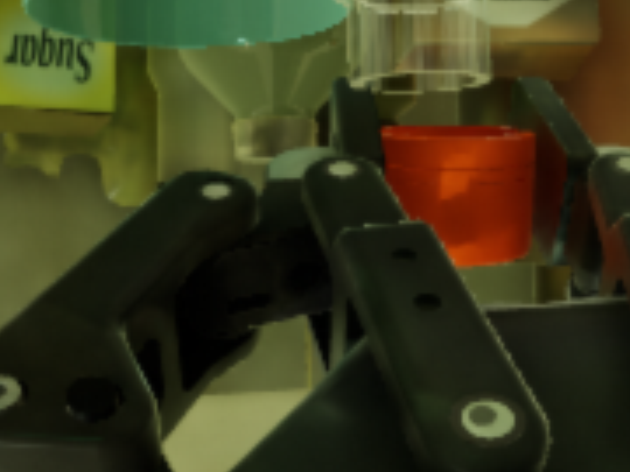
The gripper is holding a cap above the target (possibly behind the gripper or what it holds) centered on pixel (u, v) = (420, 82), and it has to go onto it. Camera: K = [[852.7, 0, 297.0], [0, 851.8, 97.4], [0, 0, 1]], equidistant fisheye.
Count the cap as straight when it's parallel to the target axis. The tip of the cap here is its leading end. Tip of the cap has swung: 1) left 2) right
2
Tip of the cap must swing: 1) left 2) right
1
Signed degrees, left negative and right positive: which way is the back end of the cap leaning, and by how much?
-3°
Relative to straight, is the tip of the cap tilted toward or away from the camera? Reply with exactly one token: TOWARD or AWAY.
TOWARD
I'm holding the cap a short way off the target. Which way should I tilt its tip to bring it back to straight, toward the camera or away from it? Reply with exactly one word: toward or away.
away
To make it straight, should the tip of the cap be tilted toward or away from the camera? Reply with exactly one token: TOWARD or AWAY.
AWAY
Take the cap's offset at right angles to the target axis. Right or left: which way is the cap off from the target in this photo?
It's off to the right.
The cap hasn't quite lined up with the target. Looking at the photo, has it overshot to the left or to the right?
It has overshot to the right.
